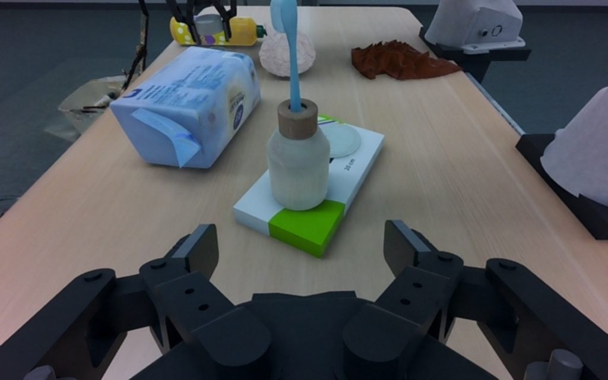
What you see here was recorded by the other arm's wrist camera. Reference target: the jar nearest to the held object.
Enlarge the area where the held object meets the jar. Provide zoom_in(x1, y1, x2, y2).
zoom_in(160, 0, 260, 100)
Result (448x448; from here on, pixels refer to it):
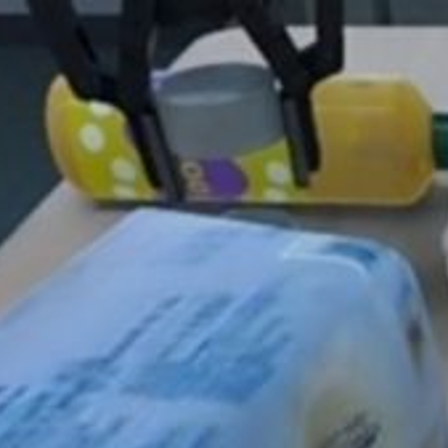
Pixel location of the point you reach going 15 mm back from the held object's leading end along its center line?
(218, 101)
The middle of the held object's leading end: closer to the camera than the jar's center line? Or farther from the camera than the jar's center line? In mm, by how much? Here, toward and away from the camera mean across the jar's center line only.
Hard to tell from this view: probably between 3.0 mm closer and 11.0 mm farther. A closer look or another angle would help.
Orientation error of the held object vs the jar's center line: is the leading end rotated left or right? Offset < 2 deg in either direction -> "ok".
right
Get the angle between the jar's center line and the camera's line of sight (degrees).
71
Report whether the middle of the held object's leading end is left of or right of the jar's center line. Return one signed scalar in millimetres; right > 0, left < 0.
-1.6
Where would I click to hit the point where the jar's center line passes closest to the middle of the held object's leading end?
(232, 141)
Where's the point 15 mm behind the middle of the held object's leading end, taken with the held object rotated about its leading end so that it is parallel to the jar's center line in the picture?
(220, 101)
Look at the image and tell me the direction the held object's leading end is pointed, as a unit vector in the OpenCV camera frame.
[0.05, 0.68, 0.74]
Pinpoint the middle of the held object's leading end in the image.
(228, 138)
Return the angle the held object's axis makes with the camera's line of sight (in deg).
73
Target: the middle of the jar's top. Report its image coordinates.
(249, 224)
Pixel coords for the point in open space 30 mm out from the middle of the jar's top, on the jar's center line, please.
(235, 155)
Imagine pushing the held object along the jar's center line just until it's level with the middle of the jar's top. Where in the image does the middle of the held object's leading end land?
(245, 221)
